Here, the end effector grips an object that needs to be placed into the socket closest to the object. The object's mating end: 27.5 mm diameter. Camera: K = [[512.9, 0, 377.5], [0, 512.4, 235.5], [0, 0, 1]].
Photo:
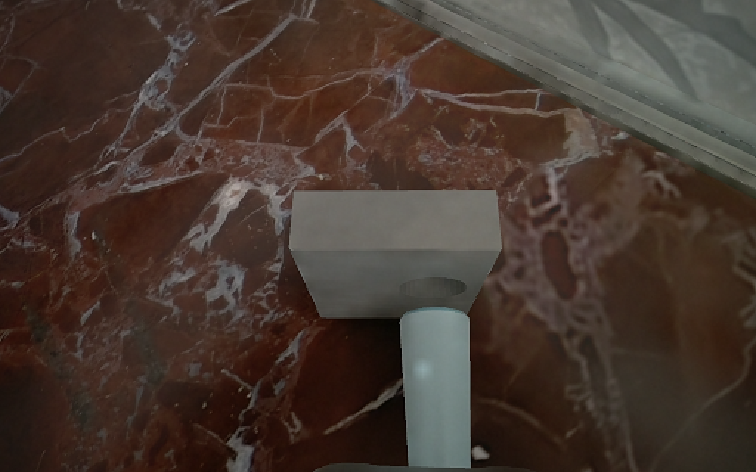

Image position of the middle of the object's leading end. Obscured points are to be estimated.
x=434, y=313
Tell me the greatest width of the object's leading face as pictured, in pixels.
64 px
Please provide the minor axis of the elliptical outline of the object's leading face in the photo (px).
19 px
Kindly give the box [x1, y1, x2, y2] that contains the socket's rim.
[398, 277, 466, 298]
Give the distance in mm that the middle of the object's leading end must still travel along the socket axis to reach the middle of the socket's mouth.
13 mm
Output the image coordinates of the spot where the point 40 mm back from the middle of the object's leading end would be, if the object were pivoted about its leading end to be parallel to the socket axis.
x=438, y=418
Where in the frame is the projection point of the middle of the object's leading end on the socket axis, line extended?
x=433, y=317
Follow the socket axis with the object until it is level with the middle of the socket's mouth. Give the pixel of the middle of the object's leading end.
x=432, y=284
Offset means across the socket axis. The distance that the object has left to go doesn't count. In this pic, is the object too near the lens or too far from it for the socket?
Too near
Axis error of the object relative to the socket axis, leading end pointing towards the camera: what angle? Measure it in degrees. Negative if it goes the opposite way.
-2
